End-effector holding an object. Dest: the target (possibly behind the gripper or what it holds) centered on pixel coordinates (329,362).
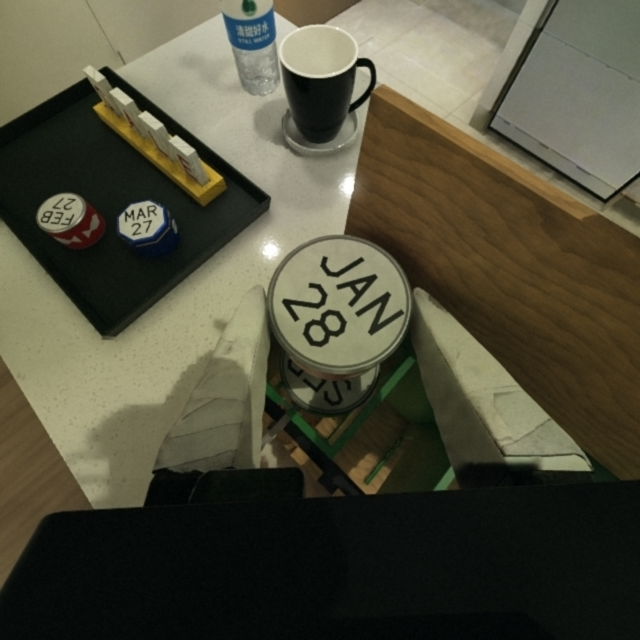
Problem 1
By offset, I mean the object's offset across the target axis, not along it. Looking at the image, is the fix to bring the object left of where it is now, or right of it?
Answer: The fix is to bring it left.

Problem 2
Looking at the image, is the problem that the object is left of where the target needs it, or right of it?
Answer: It's right of it.

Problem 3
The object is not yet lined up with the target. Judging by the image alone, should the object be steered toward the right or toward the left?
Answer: Toward the left

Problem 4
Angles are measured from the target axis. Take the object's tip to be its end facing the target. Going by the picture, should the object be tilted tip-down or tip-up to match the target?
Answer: tip-down

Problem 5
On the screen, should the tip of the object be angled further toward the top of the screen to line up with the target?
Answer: No

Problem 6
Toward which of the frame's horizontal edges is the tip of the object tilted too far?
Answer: Toward the top edge

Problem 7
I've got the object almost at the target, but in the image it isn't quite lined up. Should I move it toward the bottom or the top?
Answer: bottom
